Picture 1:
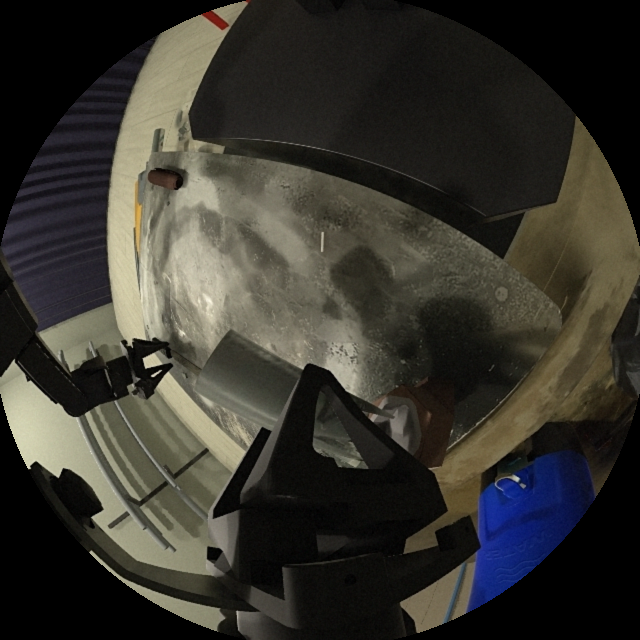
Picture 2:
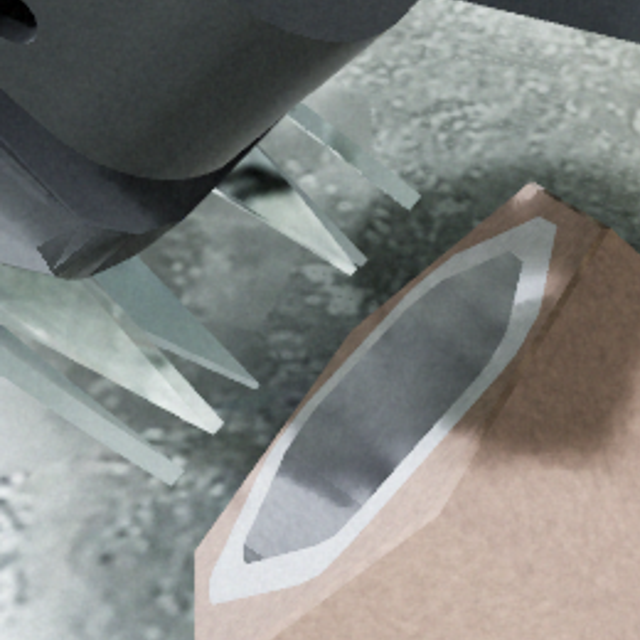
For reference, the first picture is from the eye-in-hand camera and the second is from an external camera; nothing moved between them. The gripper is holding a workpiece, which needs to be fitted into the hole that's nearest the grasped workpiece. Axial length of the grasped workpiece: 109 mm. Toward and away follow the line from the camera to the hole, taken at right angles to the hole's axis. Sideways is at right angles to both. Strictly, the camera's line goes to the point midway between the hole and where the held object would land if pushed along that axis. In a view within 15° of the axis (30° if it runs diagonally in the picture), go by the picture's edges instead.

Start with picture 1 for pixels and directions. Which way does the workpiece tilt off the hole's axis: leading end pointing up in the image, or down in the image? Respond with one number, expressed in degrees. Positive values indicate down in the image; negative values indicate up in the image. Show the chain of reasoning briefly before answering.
Leading end at [376, 437]
50 mm back along its center line: [308, 410]
If it were straight, that would be at [304, 427]
The difference has a component of 17.2 px up in the image
At about 1.79 px/mm, that's 17.2 / 1.79 = 9.6 mm
Its back end leans asin(9.6 / 50) = 11° that way, so its leading end points down in the image
Final answer: 11
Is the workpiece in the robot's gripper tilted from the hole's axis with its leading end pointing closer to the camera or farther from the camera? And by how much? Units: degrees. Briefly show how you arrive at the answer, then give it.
If it were straight, the workpiece would be seen about 50° from end-on
It's seen about 52° from end-on
Its back end leans 52 - 50 = 2° farther from the camera, so its leading end points closer to the camera
Final answer: 2 degrees closer
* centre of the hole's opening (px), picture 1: [391, 432]
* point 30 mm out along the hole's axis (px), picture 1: [355, 428]
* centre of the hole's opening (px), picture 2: [383, 401]
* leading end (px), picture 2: [303, 341]
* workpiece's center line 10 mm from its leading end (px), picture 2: [221, 282]
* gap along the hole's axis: 11.9 mm
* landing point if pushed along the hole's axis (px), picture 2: [391, 409]
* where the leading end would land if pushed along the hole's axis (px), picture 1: [390, 438]
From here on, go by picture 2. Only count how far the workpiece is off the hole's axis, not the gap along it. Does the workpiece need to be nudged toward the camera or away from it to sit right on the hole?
Away from it
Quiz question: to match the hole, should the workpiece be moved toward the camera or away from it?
Away from it
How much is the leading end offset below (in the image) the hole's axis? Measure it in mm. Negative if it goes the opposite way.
0.2
